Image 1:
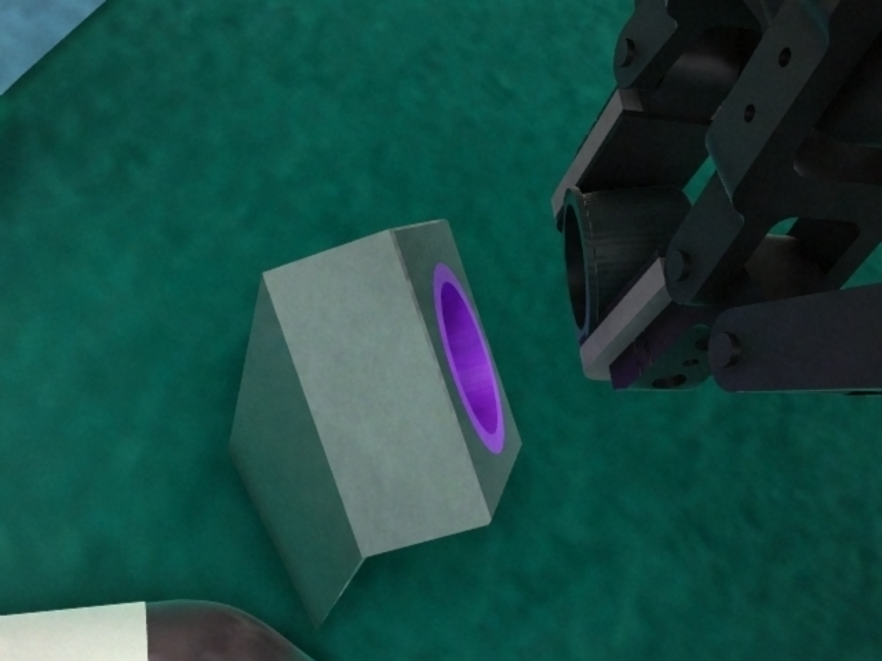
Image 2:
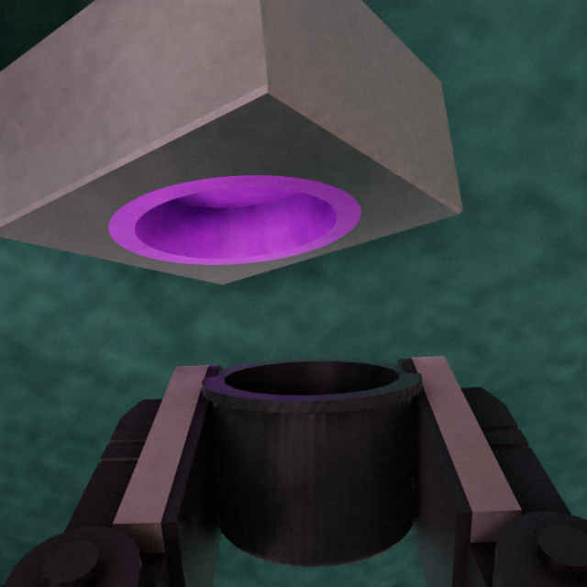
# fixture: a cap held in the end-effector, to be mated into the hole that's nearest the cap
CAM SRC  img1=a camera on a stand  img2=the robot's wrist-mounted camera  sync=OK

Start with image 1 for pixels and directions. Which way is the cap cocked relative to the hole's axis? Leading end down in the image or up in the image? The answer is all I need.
Up

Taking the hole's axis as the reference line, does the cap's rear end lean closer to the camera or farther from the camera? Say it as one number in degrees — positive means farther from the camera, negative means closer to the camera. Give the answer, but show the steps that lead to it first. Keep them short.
If it were straight, the cap would be seen about 86° from end-on
It's seen about 98° from end-on
Its rear end leans 98 - 86 = 12° farther from the camera, so its leading end points closer to the camera
Answer: +12

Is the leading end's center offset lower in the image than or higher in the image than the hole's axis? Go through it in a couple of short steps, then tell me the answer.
Leading end at (574,267), hole at (470,357)
Gap along the axis ≈ 25.8 mm
Pushed straight in, it lands at (454,306)
Its miss has a component of 53.7 px up in the image
Scale that way ≈ 4.88 px/mm
Offset = 53.7 / 4.88 = 11.0 mm
Answer: Higher

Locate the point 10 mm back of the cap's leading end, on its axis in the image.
(624,262)

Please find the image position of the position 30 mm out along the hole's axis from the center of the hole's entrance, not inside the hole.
(612,313)

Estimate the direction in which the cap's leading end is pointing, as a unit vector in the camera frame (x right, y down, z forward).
[-0.99, 0.10, 0.00]

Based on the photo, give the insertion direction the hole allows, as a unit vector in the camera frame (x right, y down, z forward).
[-0.93, 0.29, 0.22]

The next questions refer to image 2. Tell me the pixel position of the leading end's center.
(311,375)

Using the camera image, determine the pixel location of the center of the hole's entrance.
(237,228)

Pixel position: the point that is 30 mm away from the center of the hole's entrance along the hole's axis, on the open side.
(252,413)

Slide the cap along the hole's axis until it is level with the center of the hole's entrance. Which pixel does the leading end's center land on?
(294,210)
